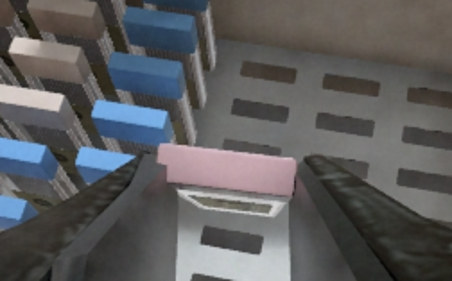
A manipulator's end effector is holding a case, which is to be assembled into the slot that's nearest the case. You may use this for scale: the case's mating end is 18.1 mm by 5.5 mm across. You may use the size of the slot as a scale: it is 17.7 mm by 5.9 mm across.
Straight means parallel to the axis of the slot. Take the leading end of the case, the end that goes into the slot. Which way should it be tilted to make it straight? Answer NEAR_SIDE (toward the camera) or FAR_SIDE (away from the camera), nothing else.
NEAR_SIDE

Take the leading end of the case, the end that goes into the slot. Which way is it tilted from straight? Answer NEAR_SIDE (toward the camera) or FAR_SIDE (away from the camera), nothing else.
FAR_SIDE

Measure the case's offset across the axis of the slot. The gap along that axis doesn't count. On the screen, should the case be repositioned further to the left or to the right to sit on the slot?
It should be repositioned further to the left.

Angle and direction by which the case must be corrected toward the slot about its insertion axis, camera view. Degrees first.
4° clockwise

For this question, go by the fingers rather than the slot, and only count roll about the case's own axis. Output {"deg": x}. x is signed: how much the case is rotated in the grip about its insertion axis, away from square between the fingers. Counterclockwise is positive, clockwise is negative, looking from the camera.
{"deg": -7}
